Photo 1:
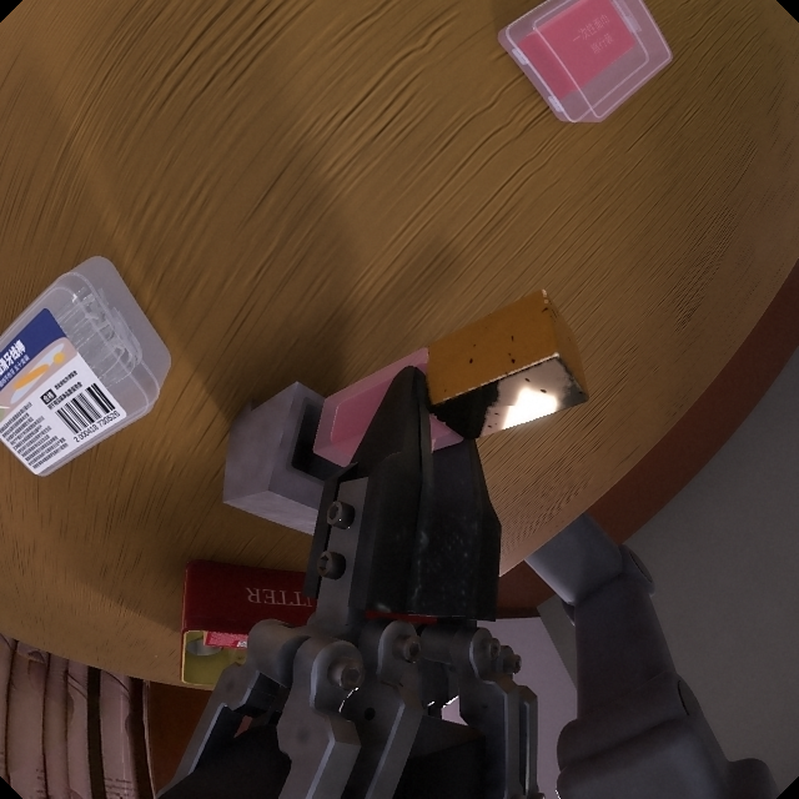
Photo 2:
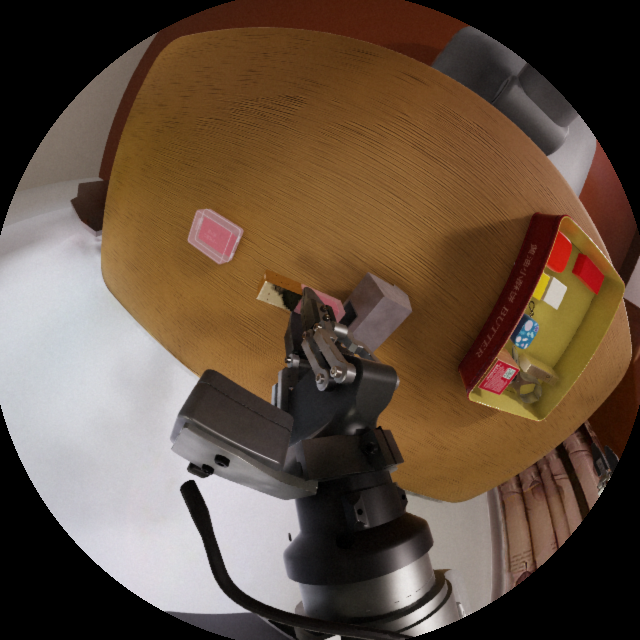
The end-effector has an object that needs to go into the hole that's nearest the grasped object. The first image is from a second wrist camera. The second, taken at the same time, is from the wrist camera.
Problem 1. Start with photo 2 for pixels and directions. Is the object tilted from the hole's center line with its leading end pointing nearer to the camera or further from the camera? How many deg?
nearer, 0.6°
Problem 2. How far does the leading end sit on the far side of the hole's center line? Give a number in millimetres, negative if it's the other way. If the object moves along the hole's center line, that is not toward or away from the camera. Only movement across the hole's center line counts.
+1.5
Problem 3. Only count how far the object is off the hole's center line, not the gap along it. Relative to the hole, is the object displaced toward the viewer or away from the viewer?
Away from the viewer
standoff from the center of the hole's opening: 9.4 mm
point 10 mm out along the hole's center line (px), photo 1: [342, 440]
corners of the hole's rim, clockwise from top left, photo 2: [349, 300], [357, 316], [342, 333], [336, 317]
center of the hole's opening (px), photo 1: [325, 446]
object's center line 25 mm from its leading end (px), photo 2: [316, 305]
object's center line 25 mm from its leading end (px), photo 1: [392, 415]
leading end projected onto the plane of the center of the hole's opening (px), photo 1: [324, 442]
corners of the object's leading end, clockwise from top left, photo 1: [324, 397], [365, 422], [356, 474], [310, 452]
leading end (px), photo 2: [337, 313]
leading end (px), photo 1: [340, 436]
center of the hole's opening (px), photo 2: [346, 316]
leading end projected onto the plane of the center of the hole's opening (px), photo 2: [345, 316]
